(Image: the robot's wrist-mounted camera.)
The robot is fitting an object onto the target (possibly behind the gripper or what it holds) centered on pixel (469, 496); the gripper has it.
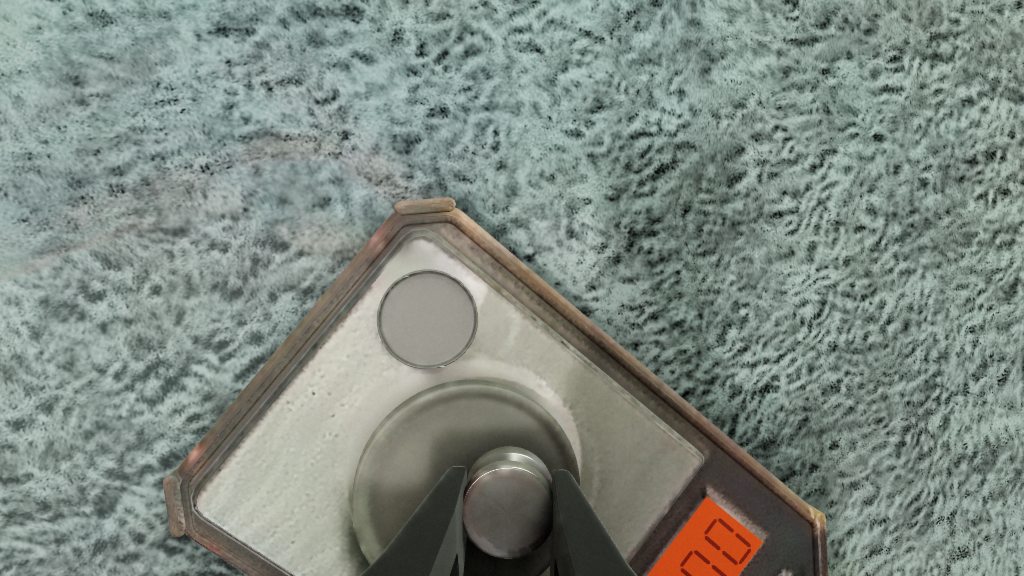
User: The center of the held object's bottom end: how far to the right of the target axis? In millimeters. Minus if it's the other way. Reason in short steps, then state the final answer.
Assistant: Leading end at (509, 488), target at (469, 496)
Gap along the axis ≈ 3.5 mm
Pushed straight on, it lands at (506, 481)
Its miss has a component of 39.6 px to the right
Scale that way ≈ 5.07 px/mm
Offset = 39.6 / 5.07 = 7.8 mm
=> 7.8
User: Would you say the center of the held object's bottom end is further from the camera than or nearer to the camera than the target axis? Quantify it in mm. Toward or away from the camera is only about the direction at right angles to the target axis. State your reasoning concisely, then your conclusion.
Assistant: Leading end at (509, 488), target at (469, 496)
Gap along the axis ≈ 3.5 mm
Pushed straight on, it lands at (506, 481)
Its miss has a component of 1.0 px nearer to the camera
Scale that way ≈ 4.78 px/mm
Offset = 1.0 / 4.78 = 0.2 mm
=> Nearer, 0.2 mm
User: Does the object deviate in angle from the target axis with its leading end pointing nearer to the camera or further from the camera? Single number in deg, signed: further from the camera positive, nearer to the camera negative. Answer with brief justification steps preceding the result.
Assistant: Leading end at (509, 488)
10 mm back along its center line: (507, 510)
If it were straight, that would be at (519, 511)
The difference has a component of 4.4 px nearer to the camera
At about 5.36 px/mm, that's 4.4 / 5.36 = 0.8 mm
Its back end leans asin(0.8 / 10) = 5° that way, so its leading end points further from the camera
=> 5
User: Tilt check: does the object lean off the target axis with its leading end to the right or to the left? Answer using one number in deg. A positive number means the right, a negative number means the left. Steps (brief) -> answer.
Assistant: Leading end at (509, 488)
10 mm back along its center line: (507, 510)
If it were straight, that would be at (519, 511)
The difference has a component of 11.0 px to the left
At about 5.7 px/mm, that's 11.0 / 5.7 = 1.9 mm
Its back end leans asin(1.9 / 10) = 11° that way, so its leading end points to the right
=> 11
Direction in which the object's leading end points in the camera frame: [0.02, -0.05, 1.00]
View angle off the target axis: 25 degrees
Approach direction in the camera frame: [-0.18, -0.06, 0.98]
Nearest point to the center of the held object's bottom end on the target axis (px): (471, 504)
